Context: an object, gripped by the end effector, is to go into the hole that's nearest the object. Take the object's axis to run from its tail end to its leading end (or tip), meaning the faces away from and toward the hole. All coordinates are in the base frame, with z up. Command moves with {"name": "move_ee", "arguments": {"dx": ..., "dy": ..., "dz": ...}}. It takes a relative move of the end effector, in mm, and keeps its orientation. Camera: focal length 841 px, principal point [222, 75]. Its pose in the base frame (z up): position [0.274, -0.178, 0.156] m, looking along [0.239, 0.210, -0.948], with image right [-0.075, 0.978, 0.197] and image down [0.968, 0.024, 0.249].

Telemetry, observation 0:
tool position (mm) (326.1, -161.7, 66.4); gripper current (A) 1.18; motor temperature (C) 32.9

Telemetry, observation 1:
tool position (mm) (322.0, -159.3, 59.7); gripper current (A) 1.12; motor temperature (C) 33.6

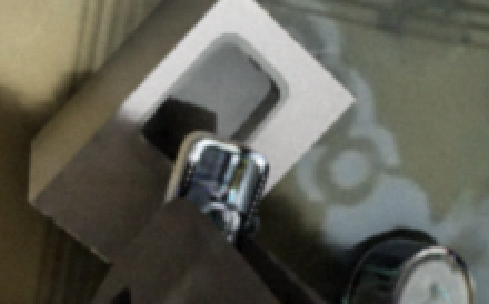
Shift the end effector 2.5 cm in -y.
{"name": "move_ee", "arguments": {"dx": 0.0, "dy": -25.0, "dz": 0.0}}
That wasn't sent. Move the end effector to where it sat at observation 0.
{"name": "move_ee", "arguments": {"dx": 4.1, "dy": -2.4, "dz": 6.7}}
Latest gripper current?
1.12 A
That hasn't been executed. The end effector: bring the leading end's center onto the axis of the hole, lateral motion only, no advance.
{"name": "move_ee", "arguments": {"dx": -4.4, "dy": 6.1, "dz": 0.0}}
